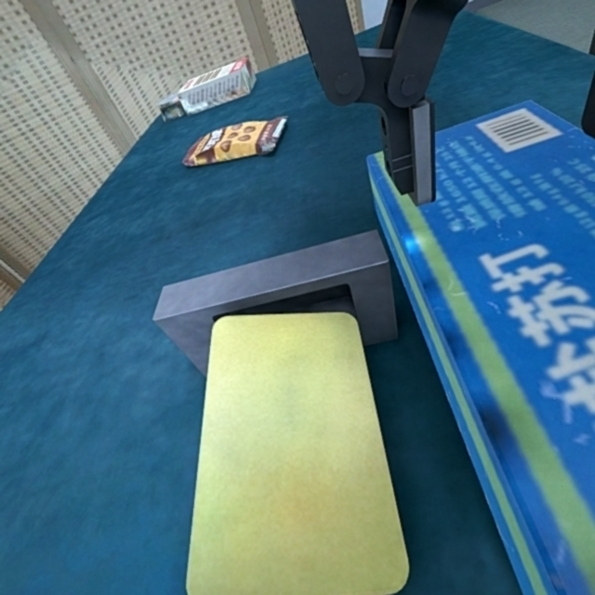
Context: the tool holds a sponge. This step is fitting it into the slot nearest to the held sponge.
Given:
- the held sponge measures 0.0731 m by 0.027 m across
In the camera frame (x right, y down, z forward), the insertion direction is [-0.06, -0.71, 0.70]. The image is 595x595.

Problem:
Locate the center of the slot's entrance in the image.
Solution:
(285, 318)

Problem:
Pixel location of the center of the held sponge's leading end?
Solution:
(285, 326)

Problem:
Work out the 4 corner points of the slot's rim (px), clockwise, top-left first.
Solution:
(210, 316), (348, 282), (358, 319), (233, 348)

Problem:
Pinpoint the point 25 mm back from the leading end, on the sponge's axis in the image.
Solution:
(287, 369)

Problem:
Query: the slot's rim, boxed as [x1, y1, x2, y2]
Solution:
[210, 282, 358, 348]

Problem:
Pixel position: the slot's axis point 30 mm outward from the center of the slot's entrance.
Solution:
(287, 363)

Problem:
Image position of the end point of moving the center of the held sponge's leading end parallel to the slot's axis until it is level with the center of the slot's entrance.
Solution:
(284, 317)

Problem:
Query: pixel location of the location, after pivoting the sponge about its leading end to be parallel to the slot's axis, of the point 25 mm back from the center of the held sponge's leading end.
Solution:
(286, 366)

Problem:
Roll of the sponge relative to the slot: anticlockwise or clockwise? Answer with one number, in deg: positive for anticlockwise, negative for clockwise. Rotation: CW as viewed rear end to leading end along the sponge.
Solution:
-18

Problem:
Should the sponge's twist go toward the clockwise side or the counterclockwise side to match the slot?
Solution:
counterclockwise

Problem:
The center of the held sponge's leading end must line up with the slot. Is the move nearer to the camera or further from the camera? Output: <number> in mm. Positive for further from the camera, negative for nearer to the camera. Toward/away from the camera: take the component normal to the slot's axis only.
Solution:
0.2

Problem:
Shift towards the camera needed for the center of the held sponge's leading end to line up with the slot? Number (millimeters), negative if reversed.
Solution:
-0.2

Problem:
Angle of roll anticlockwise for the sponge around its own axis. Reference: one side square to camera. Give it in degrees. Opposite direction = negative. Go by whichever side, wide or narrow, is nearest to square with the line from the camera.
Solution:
-2

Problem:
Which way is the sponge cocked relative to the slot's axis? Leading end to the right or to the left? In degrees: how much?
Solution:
1 degree left

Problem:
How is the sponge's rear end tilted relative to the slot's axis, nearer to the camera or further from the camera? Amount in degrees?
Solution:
7 degrees further

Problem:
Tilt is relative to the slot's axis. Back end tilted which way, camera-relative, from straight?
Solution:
Away from the camera.

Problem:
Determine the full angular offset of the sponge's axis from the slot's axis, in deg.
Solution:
7
